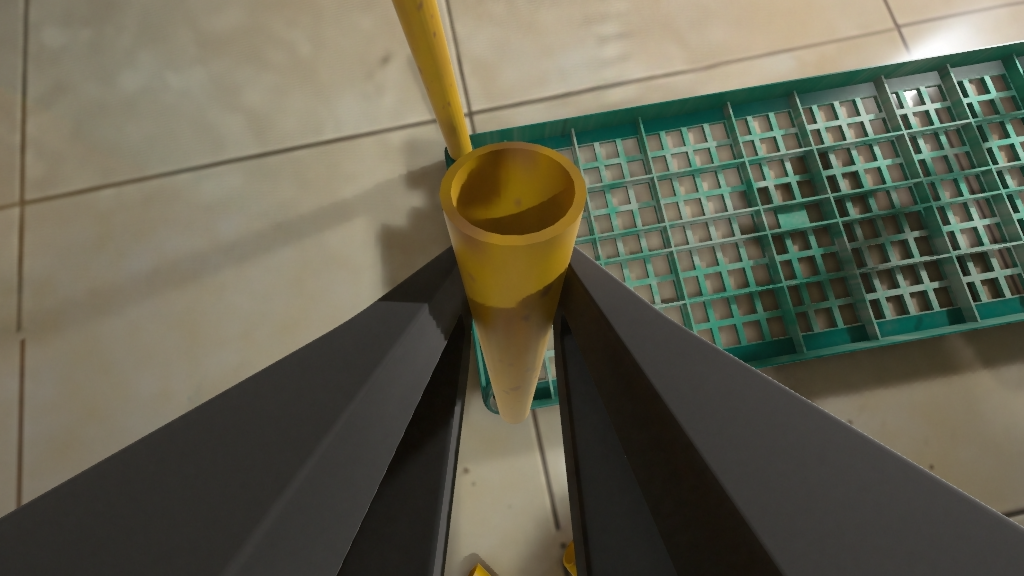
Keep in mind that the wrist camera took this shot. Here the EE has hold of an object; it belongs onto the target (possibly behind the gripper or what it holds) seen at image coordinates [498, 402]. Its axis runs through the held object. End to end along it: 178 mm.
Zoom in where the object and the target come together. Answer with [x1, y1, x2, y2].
[460, 370, 560, 470]
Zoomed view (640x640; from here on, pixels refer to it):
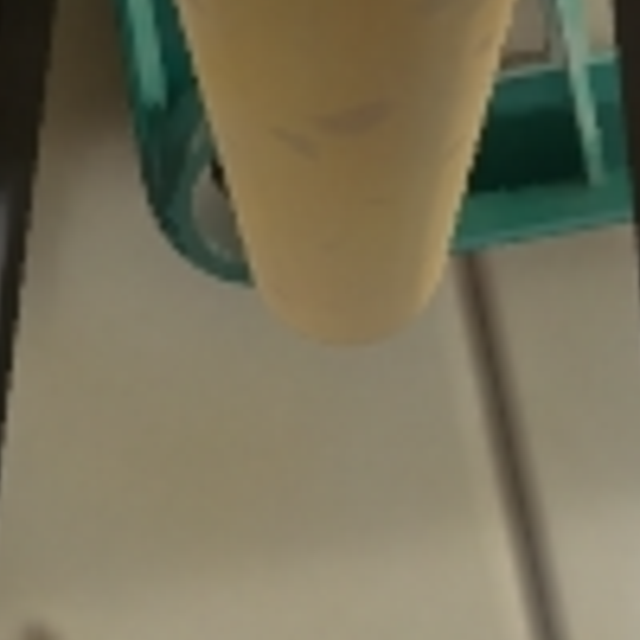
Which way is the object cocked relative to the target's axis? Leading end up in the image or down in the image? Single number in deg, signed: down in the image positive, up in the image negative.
22
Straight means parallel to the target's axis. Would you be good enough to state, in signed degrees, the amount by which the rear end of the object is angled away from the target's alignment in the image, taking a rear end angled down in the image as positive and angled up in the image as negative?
-22°
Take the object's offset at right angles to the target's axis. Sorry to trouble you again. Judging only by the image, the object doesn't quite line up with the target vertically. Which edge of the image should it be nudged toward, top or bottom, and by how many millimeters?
Top, 1 mm
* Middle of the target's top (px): (249, 205)
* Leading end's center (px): (346, 240)
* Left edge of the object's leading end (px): (248, 240)
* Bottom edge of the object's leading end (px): (347, 348)
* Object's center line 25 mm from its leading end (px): (346, 193)
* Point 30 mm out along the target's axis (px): (229, 280)
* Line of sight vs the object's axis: 9°
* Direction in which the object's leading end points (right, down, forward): [0.01, 0.50, 0.86]
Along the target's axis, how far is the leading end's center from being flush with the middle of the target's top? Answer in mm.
Hard to tell when looking along the axis: about 0 to 19 mm. A side view would settle it.
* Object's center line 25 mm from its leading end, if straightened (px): (344, 310)
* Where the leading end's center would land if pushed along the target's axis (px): (347, 218)
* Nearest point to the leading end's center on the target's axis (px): (243, 227)
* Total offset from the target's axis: 10 mm
